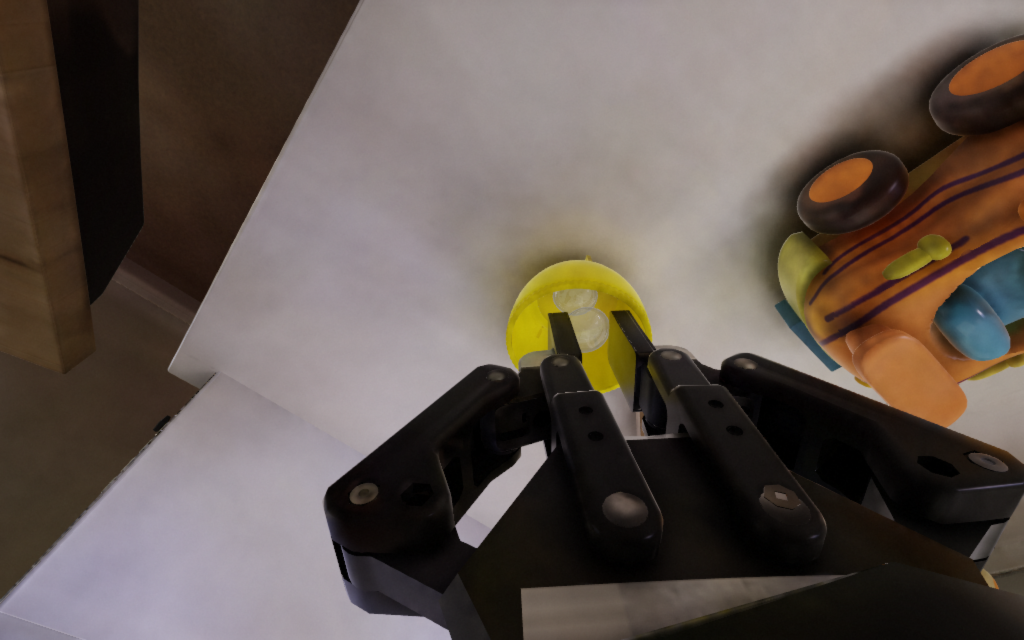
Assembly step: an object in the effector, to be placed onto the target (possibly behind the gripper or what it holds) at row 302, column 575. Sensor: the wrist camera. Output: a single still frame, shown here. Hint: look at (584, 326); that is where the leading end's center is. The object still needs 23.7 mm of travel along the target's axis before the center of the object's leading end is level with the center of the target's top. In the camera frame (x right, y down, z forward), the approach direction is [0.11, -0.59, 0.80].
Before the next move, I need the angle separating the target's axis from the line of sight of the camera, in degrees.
33.6

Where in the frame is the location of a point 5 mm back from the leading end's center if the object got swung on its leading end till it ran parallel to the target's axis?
(584, 334)

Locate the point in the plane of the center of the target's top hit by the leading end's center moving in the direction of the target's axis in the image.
(583, 293)

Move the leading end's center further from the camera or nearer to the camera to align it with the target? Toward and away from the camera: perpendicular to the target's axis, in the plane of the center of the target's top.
further

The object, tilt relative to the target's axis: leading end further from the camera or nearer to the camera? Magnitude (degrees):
1.2° further

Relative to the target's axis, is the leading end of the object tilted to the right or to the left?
left

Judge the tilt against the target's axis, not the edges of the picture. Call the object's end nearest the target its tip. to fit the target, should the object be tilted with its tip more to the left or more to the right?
right

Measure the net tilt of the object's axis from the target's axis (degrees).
9.0
